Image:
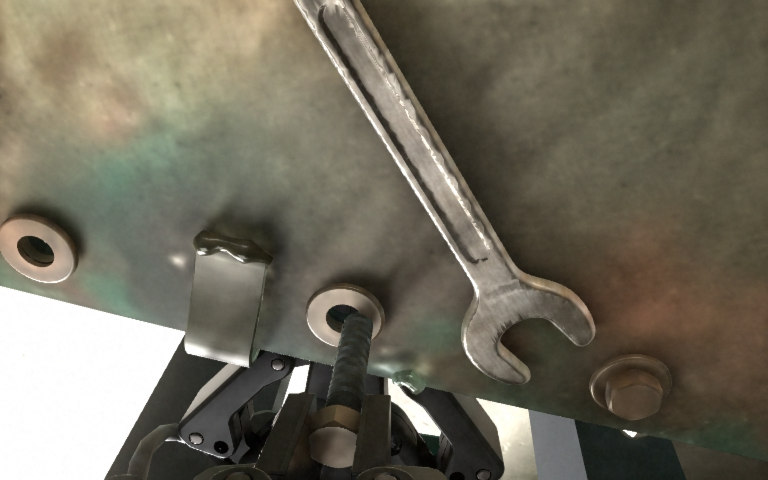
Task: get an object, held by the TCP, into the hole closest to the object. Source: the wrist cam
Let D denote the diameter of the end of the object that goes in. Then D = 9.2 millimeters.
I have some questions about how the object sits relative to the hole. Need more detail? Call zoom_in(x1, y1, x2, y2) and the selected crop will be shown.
zoom_in(280, 270, 440, 430)
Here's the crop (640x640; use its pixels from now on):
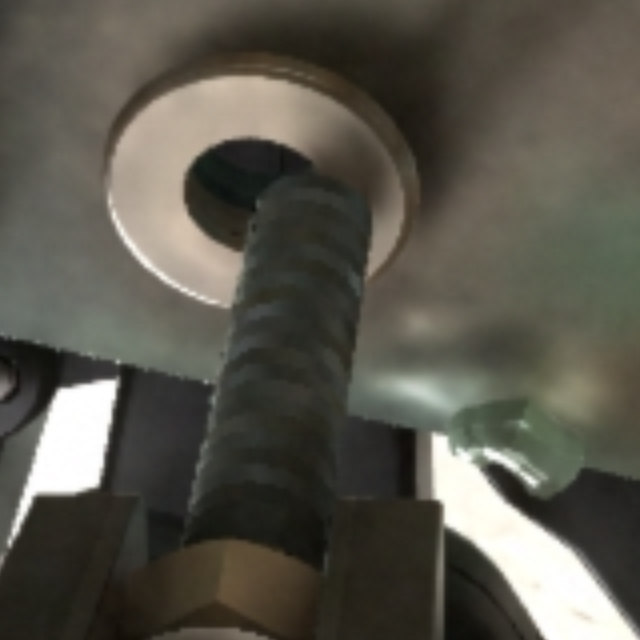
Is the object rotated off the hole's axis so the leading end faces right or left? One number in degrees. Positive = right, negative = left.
-1
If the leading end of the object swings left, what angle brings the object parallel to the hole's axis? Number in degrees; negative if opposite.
-1
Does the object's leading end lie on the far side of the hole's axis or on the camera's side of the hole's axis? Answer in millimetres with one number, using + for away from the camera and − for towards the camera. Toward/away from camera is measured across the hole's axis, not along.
0
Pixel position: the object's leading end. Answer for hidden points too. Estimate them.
[313, 215]
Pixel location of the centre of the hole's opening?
[256, 196]
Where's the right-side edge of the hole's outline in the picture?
[330, 212]
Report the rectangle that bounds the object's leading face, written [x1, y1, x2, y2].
[253, 167, 373, 262]
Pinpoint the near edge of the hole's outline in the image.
[269, 138]
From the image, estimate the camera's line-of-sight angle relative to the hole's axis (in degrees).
39
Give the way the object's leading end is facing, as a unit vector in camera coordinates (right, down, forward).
[0.08, -0.52, 0.85]
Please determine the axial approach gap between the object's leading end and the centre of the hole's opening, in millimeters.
0
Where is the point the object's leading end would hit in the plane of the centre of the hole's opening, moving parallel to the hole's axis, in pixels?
[314, 212]
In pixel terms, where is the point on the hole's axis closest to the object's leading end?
[256, 199]
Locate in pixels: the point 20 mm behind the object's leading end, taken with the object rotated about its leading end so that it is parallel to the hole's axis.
[277, 400]
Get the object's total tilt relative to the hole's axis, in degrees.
1
